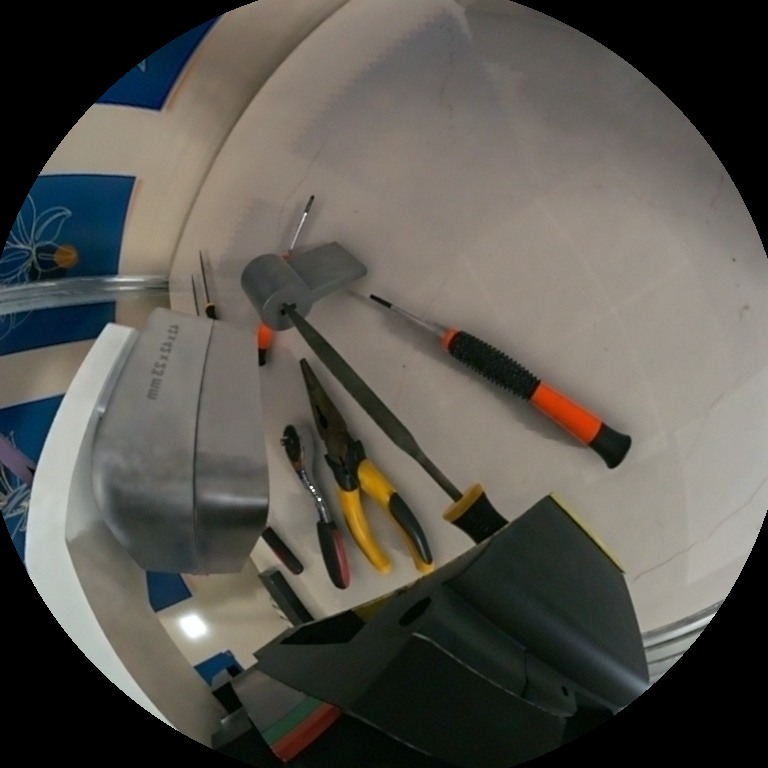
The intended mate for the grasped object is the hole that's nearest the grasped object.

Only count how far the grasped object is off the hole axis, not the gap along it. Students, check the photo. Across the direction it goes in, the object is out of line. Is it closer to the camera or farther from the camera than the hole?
Closer

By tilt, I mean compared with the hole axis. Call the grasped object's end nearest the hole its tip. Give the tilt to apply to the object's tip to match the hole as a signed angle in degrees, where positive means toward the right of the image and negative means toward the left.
+3°

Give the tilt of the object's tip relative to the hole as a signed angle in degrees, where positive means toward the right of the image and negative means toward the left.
-3°

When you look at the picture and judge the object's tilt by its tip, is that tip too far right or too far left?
The tip is too far left.
